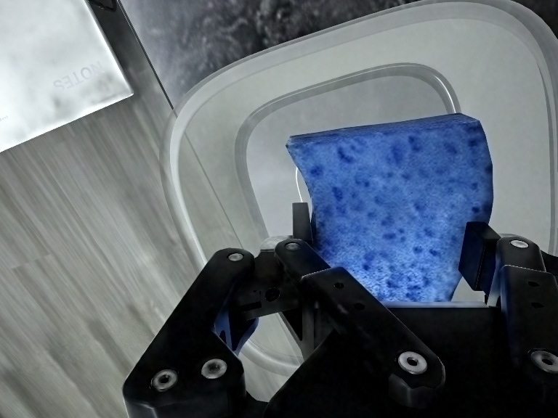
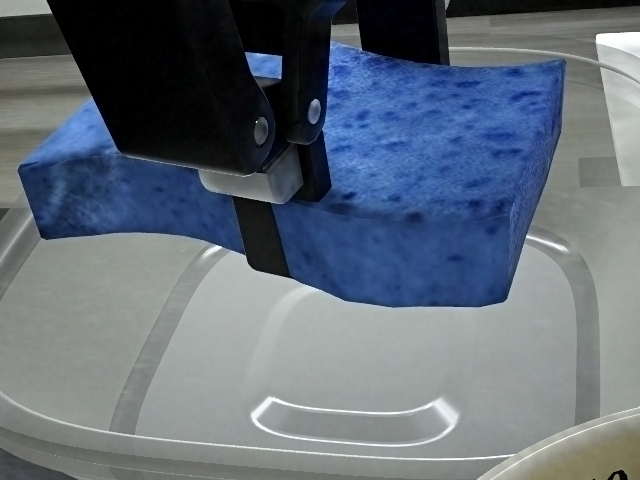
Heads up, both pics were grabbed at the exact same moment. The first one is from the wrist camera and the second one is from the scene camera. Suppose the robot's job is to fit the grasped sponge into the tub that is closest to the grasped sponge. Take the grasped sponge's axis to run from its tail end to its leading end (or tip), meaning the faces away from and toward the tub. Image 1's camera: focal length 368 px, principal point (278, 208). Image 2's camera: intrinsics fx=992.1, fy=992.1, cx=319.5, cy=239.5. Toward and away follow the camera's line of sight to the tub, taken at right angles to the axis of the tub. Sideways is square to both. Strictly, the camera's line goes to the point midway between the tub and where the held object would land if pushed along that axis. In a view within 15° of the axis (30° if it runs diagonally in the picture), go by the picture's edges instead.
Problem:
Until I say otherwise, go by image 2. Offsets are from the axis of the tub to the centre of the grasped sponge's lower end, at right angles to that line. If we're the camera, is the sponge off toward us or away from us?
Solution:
away from us
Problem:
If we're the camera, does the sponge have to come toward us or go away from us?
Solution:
toward us
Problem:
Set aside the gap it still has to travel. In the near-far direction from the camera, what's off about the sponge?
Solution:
It's too far from the camera.
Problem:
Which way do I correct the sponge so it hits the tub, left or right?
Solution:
right
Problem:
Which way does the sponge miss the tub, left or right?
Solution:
left
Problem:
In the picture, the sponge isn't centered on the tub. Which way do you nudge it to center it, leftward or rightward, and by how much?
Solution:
Rightward, 7.9 mm
